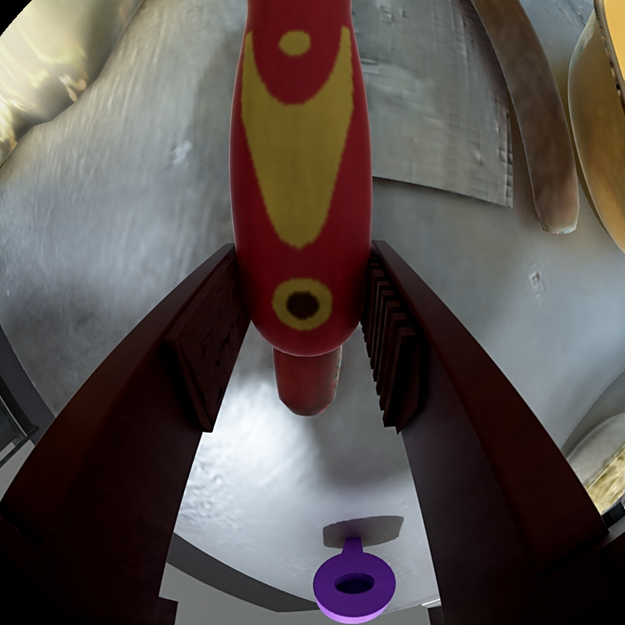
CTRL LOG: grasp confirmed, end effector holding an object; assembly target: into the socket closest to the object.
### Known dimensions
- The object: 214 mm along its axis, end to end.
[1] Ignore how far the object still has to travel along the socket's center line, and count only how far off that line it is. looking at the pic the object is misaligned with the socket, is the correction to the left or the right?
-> to the right
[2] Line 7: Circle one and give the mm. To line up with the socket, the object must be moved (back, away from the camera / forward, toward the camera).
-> Back, away from the camera, 11 mm
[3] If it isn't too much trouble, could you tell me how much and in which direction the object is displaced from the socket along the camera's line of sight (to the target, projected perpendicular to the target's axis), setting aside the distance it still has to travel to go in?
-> 11 mm toward the camera
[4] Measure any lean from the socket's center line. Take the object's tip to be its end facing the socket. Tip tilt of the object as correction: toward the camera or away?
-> As correction, the tip should be tilted 10° toward the camera.
